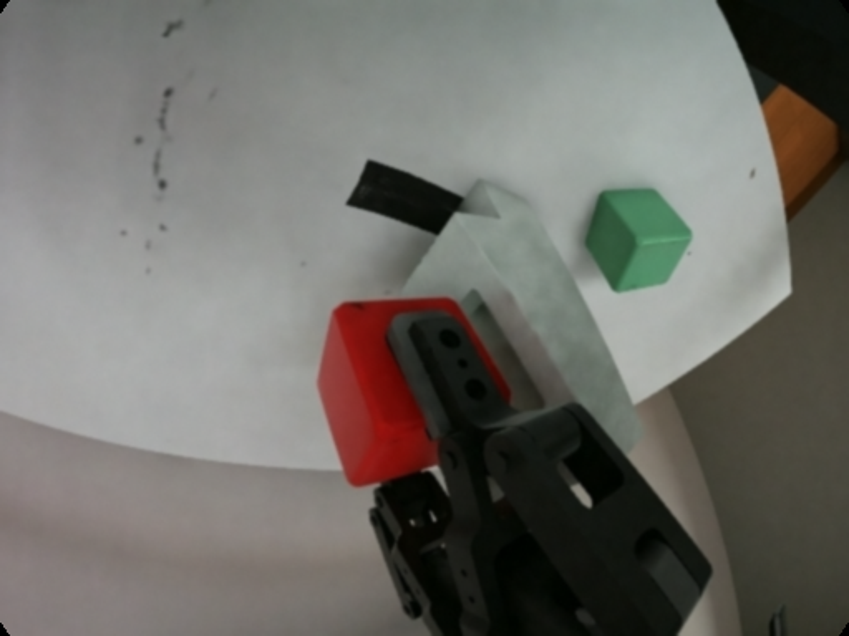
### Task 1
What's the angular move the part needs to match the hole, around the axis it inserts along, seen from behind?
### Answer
7.8 degrees clockwise
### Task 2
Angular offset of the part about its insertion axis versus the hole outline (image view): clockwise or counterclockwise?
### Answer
counterclockwise
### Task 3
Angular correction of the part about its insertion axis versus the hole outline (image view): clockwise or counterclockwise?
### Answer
clockwise
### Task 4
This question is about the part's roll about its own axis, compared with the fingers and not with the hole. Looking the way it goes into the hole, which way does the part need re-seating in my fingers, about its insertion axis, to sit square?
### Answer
Clockwise
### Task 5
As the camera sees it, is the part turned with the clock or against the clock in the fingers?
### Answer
against
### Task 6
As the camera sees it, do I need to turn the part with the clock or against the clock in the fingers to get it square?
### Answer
with
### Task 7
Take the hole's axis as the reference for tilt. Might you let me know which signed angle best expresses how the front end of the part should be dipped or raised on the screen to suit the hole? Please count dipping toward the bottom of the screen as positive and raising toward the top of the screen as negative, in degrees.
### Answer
-4.6°
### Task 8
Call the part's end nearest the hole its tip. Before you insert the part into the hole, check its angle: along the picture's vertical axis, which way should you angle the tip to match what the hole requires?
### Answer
Up
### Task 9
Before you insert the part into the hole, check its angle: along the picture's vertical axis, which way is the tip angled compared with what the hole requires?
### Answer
Down
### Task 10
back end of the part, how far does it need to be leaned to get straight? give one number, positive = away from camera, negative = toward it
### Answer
-7.3°
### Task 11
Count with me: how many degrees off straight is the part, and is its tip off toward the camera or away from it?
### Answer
7.3 degrees, toward the camera.
